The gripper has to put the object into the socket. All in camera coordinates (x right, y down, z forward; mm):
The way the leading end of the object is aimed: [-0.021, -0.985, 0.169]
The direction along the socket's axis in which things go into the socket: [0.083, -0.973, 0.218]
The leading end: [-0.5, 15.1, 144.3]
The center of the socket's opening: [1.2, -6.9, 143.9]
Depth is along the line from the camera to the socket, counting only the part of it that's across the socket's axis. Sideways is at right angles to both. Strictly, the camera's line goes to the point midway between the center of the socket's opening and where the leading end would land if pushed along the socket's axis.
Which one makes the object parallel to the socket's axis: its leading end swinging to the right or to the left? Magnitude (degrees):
Right, 6.0°
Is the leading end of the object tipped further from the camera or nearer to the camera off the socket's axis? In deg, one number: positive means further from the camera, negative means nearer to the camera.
-2.8
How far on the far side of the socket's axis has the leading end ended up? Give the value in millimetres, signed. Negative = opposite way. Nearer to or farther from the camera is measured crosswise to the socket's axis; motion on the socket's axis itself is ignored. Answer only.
+5.2
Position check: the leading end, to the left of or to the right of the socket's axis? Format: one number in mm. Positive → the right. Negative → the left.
+0.1
